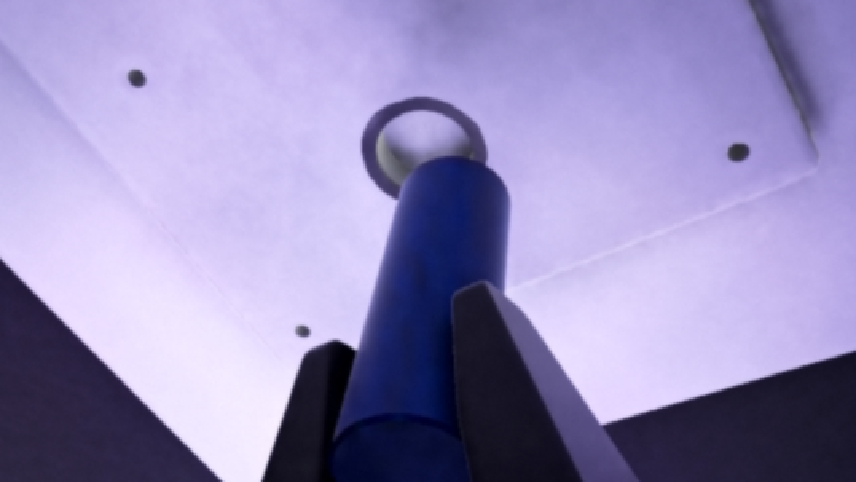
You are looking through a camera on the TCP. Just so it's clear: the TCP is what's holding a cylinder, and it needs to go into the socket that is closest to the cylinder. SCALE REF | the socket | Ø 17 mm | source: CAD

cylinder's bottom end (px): (454, 203)
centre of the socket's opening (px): (424, 154)
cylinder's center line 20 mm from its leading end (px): (440, 288)
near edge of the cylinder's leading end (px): (465, 155)
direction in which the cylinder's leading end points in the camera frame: [0.17, -0.56, 0.81]
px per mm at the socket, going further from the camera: 5.0
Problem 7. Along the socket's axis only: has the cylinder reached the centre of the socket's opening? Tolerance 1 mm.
no
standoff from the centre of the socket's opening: 25.7 mm
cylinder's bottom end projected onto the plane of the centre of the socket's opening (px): (469, 120)
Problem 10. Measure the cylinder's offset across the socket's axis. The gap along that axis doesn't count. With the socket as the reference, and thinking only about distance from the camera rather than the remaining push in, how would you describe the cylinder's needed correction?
Further from the camera
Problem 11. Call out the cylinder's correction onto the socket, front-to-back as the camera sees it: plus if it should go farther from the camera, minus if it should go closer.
+8.5 mm
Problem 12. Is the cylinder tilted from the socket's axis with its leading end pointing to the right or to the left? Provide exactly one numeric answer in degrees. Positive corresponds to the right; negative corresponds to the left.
-1
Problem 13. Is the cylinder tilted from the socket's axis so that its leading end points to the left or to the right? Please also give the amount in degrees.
1 degree left
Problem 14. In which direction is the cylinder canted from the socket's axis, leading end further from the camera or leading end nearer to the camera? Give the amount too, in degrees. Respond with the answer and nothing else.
1 degree further
